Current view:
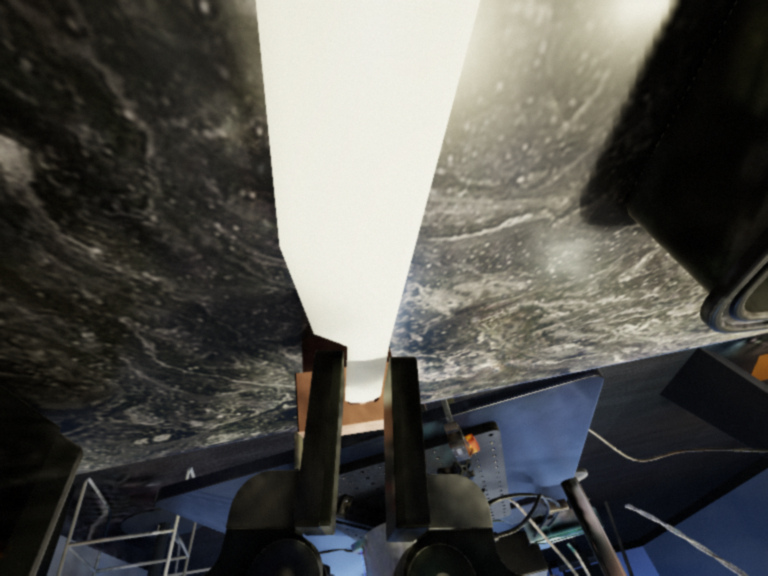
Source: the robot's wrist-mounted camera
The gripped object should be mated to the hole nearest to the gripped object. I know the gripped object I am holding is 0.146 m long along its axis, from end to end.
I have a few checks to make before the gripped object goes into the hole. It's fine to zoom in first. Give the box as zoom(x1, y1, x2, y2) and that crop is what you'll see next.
zoom(310, 360, 410, 460)
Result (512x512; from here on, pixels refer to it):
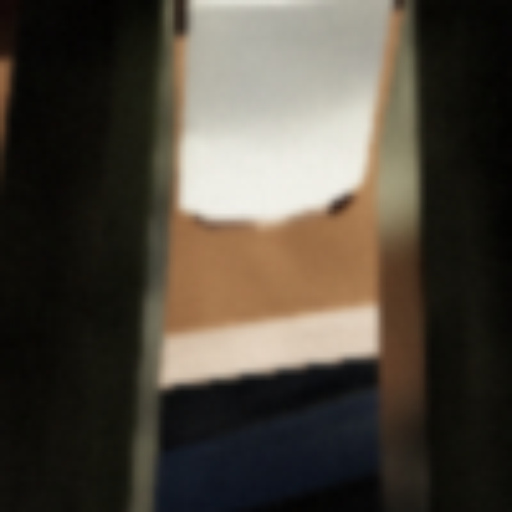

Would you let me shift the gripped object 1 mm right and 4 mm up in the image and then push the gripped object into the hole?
Not yet. Swing the gripped object's back end 3° right, pivoting on its leading end. Then make that move, and guide it straight in.

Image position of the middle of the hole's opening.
[275, 210]

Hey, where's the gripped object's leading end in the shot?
[273, 208]

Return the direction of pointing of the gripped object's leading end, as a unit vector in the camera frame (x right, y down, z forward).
[-0.04, 0.44, 0.90]

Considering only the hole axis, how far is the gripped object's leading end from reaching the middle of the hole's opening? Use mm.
Unclear when looking along the axis: about 15 to 34 mm. A side view would help.

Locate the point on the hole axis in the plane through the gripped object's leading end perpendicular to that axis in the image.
[293, 150]

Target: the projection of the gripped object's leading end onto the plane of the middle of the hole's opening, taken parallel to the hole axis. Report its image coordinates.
[257, 261]
